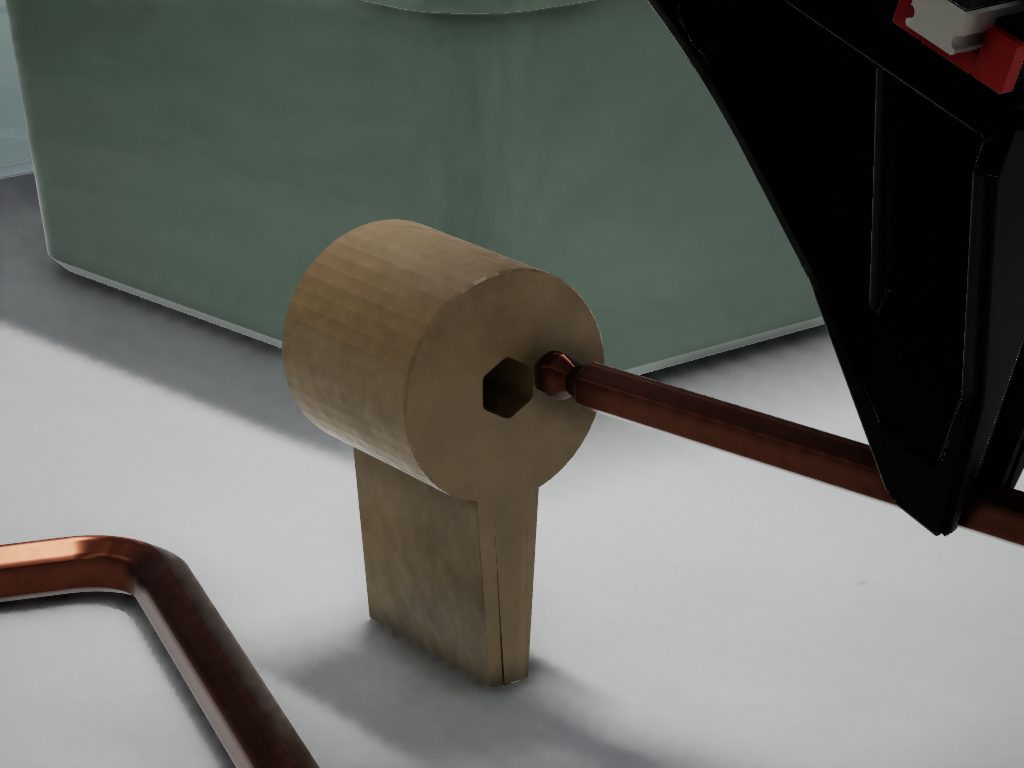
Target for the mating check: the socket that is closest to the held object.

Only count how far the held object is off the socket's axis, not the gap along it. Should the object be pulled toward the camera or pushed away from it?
pulled
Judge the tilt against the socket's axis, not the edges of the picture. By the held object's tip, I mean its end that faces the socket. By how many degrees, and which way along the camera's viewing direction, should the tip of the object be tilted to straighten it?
6° away from the camera
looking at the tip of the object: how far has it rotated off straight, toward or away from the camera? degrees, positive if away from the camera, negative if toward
-6°
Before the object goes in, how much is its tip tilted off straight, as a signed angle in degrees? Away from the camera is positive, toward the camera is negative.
-6°
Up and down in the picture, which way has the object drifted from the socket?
Up
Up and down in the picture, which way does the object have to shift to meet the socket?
Down
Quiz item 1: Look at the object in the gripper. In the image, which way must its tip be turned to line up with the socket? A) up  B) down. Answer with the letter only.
A
